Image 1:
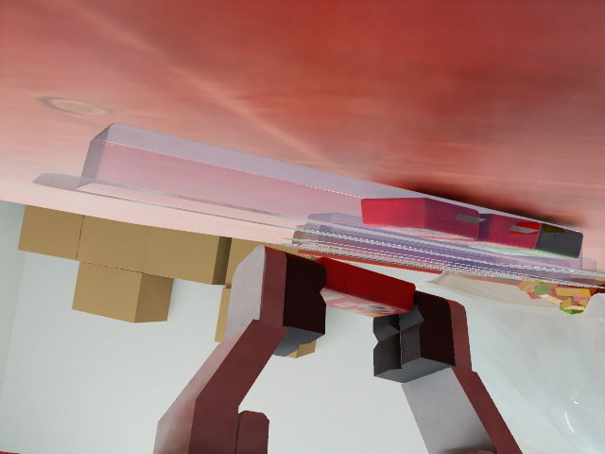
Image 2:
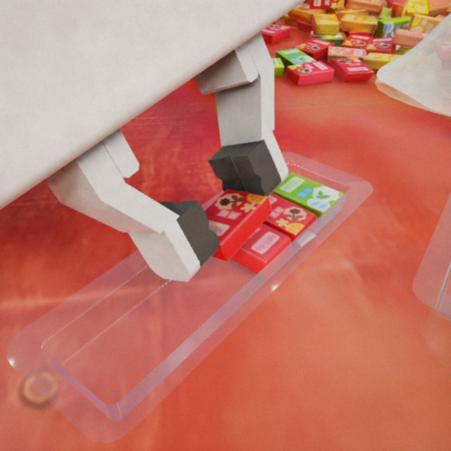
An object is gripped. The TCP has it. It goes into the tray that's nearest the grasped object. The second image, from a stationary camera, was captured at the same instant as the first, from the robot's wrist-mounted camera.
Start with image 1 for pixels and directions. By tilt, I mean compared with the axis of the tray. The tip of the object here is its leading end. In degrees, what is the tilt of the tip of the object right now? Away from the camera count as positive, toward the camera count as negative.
+15°
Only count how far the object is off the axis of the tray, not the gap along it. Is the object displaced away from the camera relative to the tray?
Yes
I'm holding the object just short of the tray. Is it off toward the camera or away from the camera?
It's off away from the camera.
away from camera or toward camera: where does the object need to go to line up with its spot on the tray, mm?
toward camera, 1.9 mm
